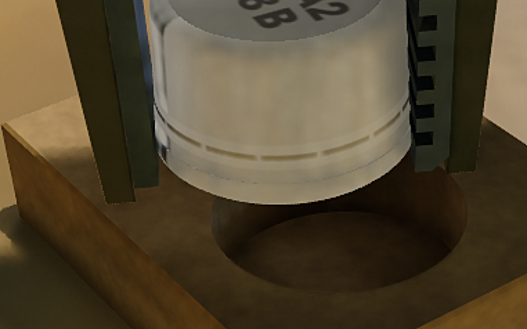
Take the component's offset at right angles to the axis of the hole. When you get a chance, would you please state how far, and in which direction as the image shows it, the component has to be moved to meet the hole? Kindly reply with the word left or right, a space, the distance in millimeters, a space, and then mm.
right 6.2 mm

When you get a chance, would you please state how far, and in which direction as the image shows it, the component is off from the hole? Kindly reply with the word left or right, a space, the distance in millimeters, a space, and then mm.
left 6.2 mm
